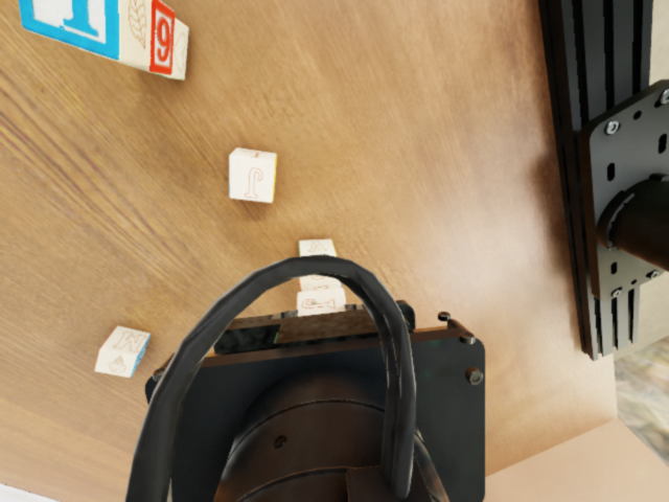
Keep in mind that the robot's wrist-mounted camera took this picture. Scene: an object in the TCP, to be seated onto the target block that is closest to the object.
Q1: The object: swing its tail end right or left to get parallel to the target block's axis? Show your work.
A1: Leading end at [322, 306]
10 mm back along its center line: [323, 316]
If it were straight, that would be at [324, 316]
The difference has a component of 1.0 px left
At about 1.56 px/mm, that's 1.0 / 1.56 = 0.6 mm
Its tail end leans asin(0.6 / 10) = 3° that way, so its leading end points right
Final answer: Right

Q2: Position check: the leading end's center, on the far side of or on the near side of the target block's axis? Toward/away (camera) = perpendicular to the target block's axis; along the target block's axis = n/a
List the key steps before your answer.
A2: Leading end at [322, 306], target block at [322, 296]
Gap along the axis ≈ 19.0 mm
Pushed straight on, it lands at [319, 289]
Its miss has a component of 7.1 px to the near side
Scale that way ≈ 1.08 px/mm
Offset = 7.1 / 1.08 = 6.6 mm
Final answer: Near side
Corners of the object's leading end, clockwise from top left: [297, 291], [343, 286], [345, 320], [302, 325]
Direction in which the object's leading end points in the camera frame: [-0.08, -0.49, 0.87]
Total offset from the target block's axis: 6.7 mm
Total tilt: 4 degrees
